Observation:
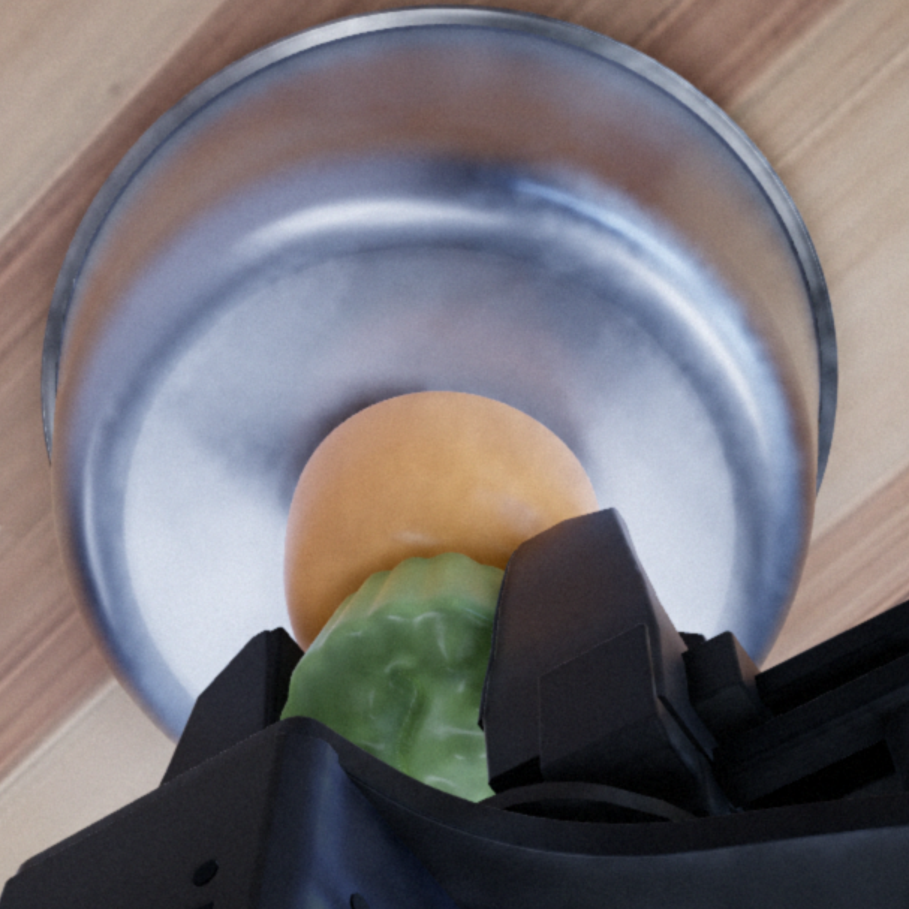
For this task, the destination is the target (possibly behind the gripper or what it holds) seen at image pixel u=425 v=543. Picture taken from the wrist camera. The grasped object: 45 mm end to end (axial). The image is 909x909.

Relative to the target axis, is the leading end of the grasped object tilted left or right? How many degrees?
1 degree left
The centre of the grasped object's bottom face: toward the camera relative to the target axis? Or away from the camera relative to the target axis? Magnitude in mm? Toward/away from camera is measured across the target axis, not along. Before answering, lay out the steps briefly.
Leading end at [444, 522], target at [425, 543]
Gap along the axis ≈ 3.8 mm
Pushed straight on, it lands at [445, 509]
Its miss has a component of 34.4 px toward the camera
Scale that way ≈ 7.32 px/mm
Offset = 34.4 / 7.32 = 4.7 mm
Answer: 4.7 mm toward
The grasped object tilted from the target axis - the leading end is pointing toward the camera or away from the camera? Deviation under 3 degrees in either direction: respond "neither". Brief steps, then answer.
If it were straight, the grasped object would be seen about 24° from end-on
It's seen about 32° from end-on
Its rear end leans 32 - 24 = 8° away from the camera, so its leading end points toward the camera
Answer: toward
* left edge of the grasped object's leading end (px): [291, 515]
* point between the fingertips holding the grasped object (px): [447, 650]
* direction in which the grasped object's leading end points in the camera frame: [0.05, -0.48, 0.88]
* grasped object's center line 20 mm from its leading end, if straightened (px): [441, 595]
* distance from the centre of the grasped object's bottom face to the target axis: 5.2 mm
